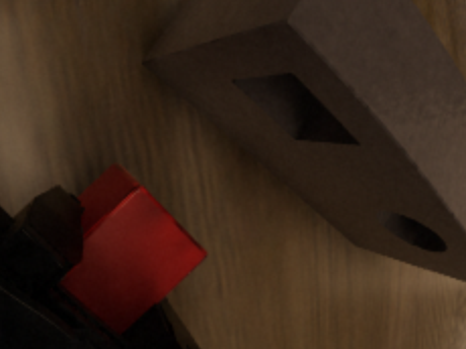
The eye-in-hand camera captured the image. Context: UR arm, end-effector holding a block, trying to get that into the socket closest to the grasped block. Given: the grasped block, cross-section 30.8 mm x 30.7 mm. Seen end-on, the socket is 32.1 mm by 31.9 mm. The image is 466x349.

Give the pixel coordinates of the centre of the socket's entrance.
(293, 111)
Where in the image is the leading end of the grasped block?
(160, 205)
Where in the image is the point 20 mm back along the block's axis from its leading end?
(112, 250)
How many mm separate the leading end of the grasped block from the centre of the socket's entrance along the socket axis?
43.8 mm
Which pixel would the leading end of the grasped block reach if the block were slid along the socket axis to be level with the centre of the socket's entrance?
(237, 89)
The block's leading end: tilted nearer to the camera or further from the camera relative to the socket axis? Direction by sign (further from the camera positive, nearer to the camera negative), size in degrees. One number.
-1
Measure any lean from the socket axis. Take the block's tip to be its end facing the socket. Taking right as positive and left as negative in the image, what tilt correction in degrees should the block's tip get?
-13°
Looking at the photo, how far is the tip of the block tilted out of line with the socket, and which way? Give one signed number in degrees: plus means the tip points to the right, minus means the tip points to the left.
13°
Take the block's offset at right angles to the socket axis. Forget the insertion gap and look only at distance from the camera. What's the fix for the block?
Move it toward the camera.
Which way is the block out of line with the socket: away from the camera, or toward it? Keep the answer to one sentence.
It is out of line away from the camera.
